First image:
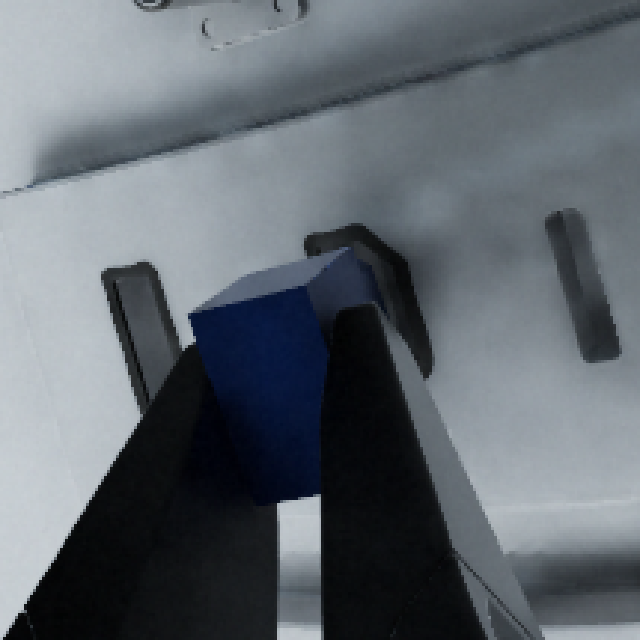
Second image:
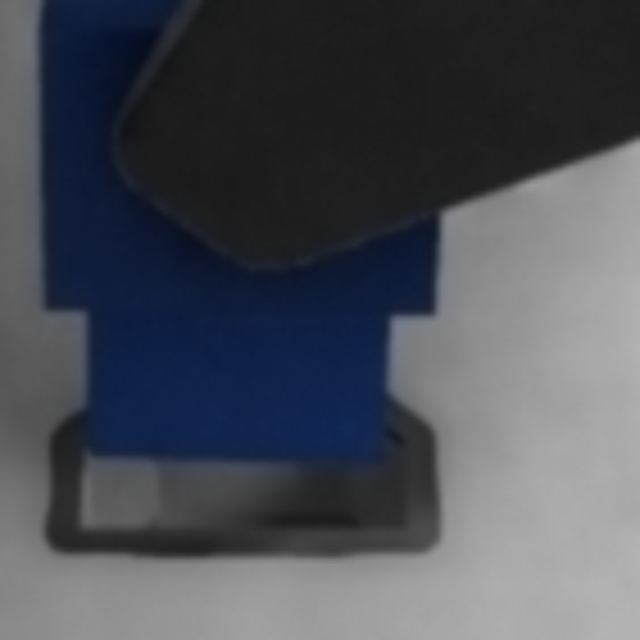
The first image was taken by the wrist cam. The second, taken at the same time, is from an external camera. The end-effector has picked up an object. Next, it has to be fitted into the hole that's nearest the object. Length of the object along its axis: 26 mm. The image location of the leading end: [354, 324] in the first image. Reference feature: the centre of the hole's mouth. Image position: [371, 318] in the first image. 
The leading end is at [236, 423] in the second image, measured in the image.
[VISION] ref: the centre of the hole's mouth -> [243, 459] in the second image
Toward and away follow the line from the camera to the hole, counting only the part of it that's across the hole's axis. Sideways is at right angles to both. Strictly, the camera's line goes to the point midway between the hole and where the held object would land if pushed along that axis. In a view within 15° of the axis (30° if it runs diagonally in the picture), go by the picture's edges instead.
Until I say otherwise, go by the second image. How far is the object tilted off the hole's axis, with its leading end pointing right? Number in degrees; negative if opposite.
-4
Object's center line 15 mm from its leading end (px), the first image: [315, 364]
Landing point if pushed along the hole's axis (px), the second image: [238, 459]
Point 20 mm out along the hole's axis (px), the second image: [226, 215]
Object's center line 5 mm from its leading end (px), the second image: [237, 345]
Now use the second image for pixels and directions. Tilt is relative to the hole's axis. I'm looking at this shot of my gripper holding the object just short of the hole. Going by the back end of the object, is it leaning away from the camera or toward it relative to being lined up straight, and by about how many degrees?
Away from the camera, 19°
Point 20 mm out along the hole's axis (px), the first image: [261, 371]
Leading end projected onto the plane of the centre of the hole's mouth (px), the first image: [370, 316]
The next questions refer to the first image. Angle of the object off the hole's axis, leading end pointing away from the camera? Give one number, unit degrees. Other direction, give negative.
+18
